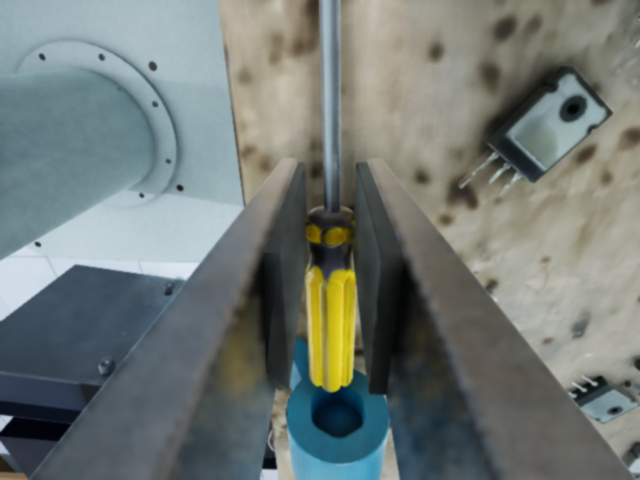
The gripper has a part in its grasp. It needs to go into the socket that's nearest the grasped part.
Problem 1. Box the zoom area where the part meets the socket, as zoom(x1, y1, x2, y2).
zoom(200, 200, 460, 460)
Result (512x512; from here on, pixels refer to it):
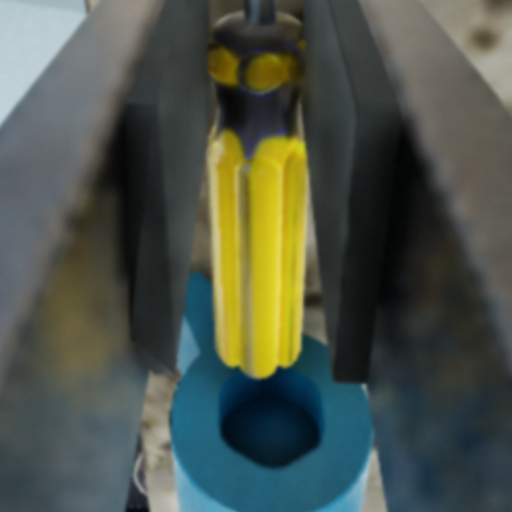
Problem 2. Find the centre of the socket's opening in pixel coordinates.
[270, 410]
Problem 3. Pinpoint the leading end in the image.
[258, 346]
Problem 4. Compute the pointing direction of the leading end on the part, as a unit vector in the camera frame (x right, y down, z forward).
[0.02, 0.89, 0.46]
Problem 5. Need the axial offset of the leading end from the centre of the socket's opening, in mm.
3.6
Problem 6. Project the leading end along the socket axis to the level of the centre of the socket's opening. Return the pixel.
[257, 358]
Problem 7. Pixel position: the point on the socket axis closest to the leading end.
[270, 398]
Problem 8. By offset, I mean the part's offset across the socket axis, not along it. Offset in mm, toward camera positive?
-10.9 mm
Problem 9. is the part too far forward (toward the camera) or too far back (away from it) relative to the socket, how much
too far back, 10.9 mm
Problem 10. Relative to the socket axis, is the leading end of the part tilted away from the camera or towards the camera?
towards
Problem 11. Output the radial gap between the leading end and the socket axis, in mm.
11.2
